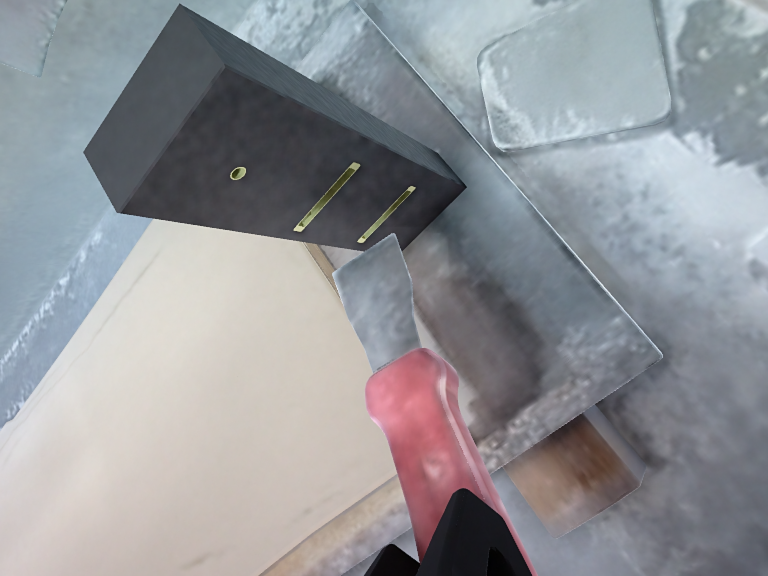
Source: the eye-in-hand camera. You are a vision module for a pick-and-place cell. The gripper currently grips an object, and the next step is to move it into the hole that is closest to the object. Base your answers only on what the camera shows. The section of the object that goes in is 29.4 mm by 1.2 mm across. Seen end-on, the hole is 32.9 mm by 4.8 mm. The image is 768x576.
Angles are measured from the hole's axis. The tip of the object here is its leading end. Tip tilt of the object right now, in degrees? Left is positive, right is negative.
-11°
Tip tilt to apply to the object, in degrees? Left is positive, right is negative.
+11°
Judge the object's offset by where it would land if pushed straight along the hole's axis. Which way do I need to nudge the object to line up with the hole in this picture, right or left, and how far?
Right, 1.3 mm
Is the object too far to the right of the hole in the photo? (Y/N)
N
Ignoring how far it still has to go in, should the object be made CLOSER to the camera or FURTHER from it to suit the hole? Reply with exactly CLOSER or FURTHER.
FURTHER
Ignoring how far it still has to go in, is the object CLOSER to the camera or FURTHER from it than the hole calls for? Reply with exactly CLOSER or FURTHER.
CLOSER
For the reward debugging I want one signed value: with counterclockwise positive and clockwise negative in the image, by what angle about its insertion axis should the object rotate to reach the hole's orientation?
12°
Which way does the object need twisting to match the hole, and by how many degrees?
Counterclockwise, 12°
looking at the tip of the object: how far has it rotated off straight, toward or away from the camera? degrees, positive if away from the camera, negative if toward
+25°
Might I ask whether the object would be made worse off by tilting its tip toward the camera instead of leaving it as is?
No
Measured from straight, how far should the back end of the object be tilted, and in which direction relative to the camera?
25°, away from the camera
